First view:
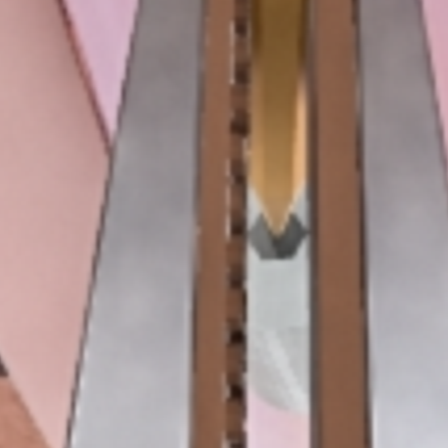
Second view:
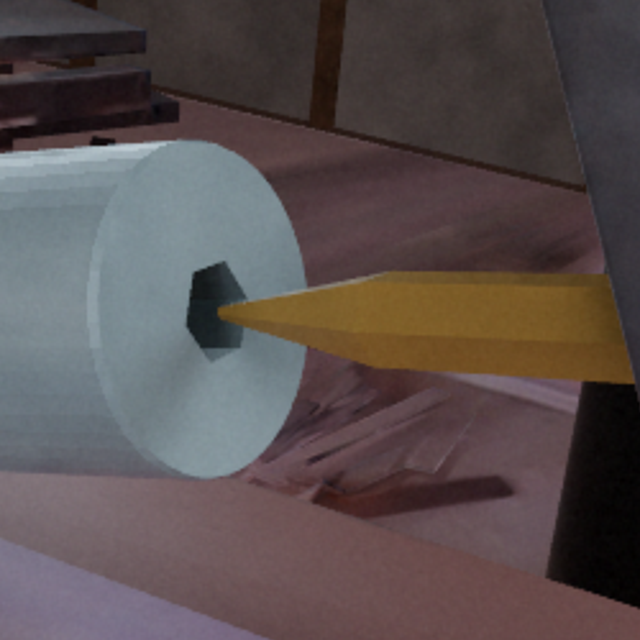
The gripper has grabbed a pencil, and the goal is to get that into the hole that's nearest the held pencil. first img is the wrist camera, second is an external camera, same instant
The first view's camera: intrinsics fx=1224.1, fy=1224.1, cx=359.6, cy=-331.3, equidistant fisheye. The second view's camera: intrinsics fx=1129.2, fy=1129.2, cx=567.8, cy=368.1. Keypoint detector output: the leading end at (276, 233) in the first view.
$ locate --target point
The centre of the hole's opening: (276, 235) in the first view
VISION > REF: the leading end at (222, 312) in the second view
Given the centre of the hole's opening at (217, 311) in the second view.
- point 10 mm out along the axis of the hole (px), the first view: (262, 196)
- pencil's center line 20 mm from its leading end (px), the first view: (277, 147)
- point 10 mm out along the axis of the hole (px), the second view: (343, 309)
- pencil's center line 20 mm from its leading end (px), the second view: (462, 321)
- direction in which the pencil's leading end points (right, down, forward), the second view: [-0.88, -0.05, 0.47]
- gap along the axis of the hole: 0.4 mm
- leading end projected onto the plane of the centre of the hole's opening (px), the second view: (217, 312)
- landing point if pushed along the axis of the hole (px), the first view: (277, 234)
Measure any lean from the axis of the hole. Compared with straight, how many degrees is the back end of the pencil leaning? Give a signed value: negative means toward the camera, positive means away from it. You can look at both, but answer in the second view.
-9°
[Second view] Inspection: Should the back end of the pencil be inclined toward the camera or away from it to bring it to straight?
The back end should be inclined 9° away from the camera.
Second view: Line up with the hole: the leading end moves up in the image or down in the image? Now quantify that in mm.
0.1 mm up
